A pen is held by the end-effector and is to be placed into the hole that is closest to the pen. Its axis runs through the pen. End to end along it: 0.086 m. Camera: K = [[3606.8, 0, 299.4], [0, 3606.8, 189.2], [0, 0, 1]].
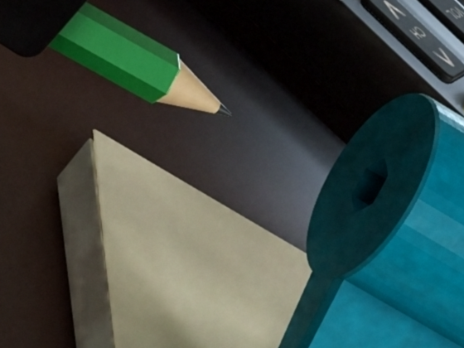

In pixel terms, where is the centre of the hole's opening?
[369, 185]

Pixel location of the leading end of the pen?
[231, 115]

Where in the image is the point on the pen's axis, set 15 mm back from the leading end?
[143, 66]

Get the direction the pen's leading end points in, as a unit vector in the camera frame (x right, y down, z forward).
[0.80, 0.45, 0.39]

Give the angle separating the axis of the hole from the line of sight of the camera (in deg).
66

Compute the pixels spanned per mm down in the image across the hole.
7.0

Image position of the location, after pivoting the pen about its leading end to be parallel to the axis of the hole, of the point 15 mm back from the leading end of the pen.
[144, 64]

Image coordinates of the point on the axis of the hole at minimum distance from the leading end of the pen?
[238, 108]

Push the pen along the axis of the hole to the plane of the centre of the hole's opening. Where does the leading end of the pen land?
[362, 192]

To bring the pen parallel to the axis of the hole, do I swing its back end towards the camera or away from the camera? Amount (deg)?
0°

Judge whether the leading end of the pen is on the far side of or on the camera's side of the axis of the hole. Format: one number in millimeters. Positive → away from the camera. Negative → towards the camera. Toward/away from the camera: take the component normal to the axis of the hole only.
0.9

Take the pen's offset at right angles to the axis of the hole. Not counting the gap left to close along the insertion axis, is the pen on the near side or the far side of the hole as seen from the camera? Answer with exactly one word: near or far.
far
